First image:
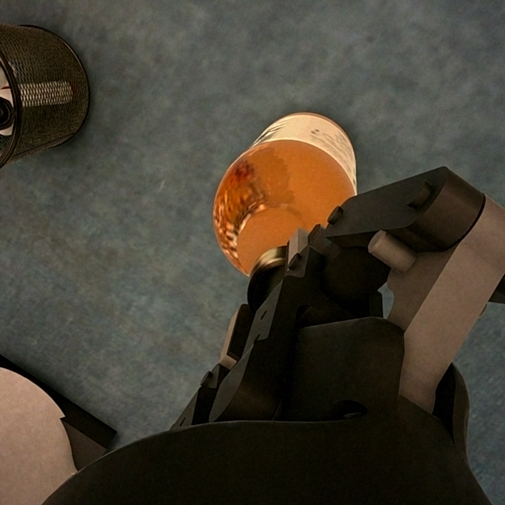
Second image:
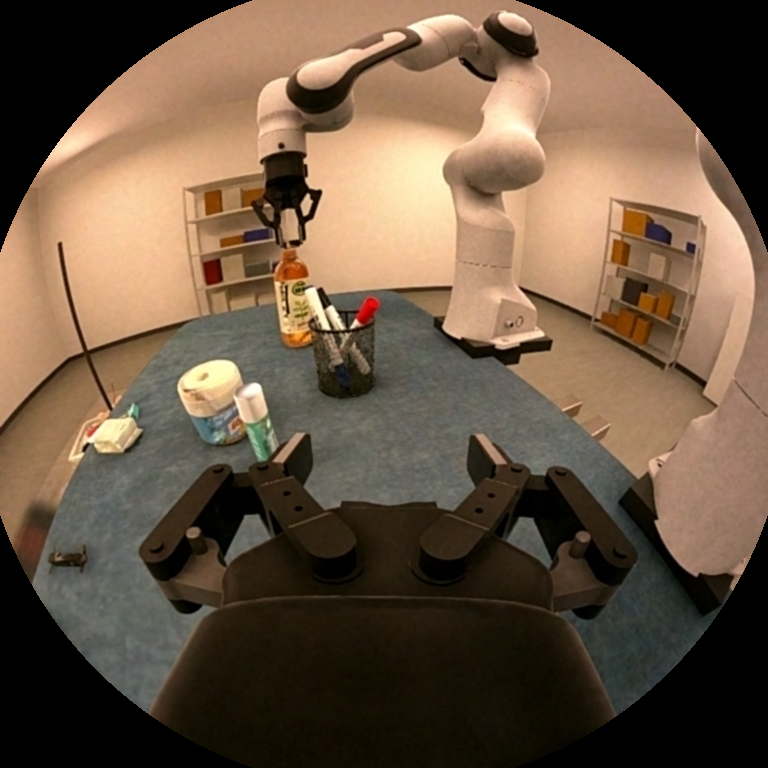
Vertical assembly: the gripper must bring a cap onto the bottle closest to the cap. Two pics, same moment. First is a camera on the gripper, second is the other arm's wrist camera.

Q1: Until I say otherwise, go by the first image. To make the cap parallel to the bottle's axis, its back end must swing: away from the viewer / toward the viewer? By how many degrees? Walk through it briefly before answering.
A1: If it were straight, the cap would be seen about 24° from end-on
It's seen about 23° from end-on
Its back end leans 24 - 23 = 1° toward the viewer, so its leading end points away from the viewer
=> away, 1°

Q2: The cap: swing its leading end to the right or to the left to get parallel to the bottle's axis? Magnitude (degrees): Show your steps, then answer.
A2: Leading end at (288, 282)
10 mm back along its center line: (289, 293)
If it were straight, that would be at (286, 293)
The difference has a component of 3.4 px to the right
At about 2.82 px/mm, that's 3.4 / 2.82 = 1.2 mm
Its back end leans asin(1.2 / 10) = 7° that way, so its leading end points to the left
=> right, 7°

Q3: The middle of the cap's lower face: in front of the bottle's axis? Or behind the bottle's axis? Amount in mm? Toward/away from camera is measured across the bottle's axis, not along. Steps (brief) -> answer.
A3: The first image: leading end at (288, 282), bottle at (270, 250)
The second image: leading end at (292, 248), bottle at (289, 250)
Let g be the gap along the axis, d the offset away from the first image's camera, and s the offset to the right in the first image
s ≈ 10.2 mm
In the first image it looks 8.6 mm out along the axis: 0.36 g + 0.93 d - 0.07 s = 8.6
In the second image it looks 3.0 mm out along the axis: 1.0 g + 0.01 d + 0.05 s = 3.0
Solving: g = 2.4 mm, d = 9.1 mm
=> behind, 9.1 mm
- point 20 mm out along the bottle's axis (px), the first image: (262, 270)
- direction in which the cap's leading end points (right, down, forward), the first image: [0.04, -0.34, 0.94]
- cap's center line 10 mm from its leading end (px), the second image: (291, 243)
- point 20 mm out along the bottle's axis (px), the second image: (288, 239)
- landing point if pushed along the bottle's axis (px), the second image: (292, 249)
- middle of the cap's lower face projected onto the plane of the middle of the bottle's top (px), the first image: (289, 280)
